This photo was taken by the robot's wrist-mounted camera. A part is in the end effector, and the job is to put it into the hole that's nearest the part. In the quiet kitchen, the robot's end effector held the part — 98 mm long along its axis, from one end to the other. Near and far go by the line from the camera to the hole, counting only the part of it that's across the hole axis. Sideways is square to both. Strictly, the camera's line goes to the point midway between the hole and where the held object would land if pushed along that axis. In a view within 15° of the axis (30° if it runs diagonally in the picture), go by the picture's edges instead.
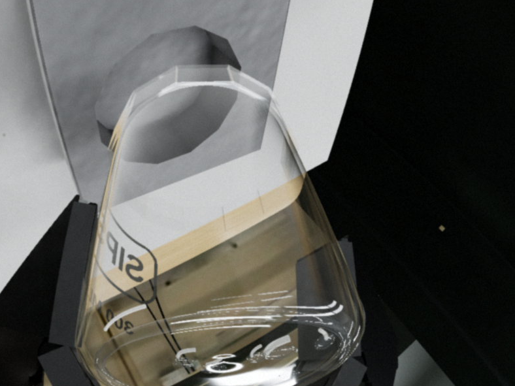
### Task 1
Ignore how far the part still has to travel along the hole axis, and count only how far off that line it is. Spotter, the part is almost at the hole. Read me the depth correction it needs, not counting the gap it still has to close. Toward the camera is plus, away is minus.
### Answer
+4.3 mm
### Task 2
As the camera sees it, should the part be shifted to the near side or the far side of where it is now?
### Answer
the near side
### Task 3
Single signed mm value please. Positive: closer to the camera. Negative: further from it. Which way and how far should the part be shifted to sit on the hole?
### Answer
4.3
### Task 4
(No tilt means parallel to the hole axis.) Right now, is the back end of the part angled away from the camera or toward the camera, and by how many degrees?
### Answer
Toward the camera, 23 degrees
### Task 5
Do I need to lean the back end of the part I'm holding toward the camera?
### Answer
No.
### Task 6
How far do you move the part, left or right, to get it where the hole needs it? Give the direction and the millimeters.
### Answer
2.6 mm right
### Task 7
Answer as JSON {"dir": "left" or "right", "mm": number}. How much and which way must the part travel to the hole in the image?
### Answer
{"dir": "right", "mm": 2.6}
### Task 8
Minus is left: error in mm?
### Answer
-2.6 mm
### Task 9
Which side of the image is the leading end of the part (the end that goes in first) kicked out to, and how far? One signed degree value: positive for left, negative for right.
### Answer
-18°
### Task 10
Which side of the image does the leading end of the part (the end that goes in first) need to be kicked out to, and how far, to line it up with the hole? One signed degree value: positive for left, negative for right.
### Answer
18°
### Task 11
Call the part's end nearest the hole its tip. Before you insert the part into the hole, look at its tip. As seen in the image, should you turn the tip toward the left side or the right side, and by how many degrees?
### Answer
The left side, 18 degrees
